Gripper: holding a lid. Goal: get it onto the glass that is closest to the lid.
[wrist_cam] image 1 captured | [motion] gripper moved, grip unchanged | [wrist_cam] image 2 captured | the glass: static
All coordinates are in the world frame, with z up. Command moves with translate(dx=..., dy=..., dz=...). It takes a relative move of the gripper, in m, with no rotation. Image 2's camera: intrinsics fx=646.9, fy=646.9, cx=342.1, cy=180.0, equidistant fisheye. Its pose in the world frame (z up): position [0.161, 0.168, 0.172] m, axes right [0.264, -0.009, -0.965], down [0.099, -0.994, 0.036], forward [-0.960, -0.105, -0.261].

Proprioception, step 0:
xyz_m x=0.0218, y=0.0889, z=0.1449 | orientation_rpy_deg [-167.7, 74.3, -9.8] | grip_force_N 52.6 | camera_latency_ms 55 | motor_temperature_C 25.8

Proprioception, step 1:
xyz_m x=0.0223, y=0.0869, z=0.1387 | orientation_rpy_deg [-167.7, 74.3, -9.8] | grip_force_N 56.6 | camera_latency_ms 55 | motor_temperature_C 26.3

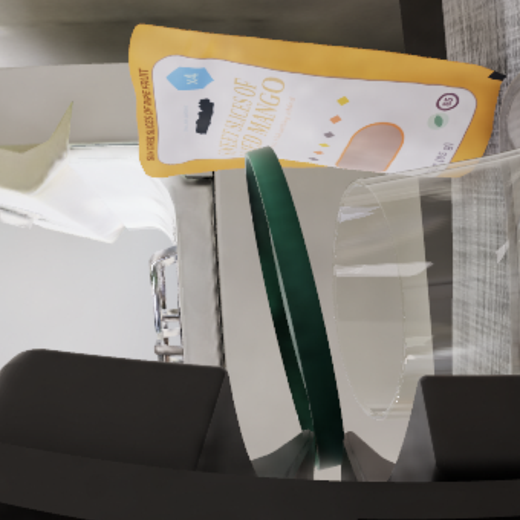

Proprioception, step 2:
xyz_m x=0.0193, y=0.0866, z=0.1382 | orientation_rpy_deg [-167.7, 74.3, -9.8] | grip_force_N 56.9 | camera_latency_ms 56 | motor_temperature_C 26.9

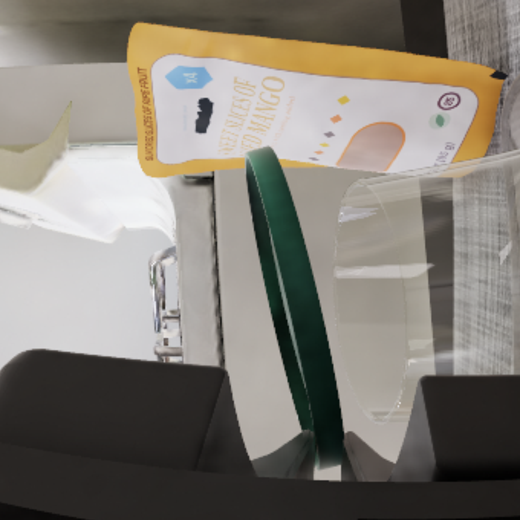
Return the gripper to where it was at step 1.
translate(dx=0.0030, dy=0.0003, dz=0.0005)
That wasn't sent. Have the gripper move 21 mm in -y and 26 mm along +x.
translate(dx=0.0260, dy=-0.0210, dz=0.0000)
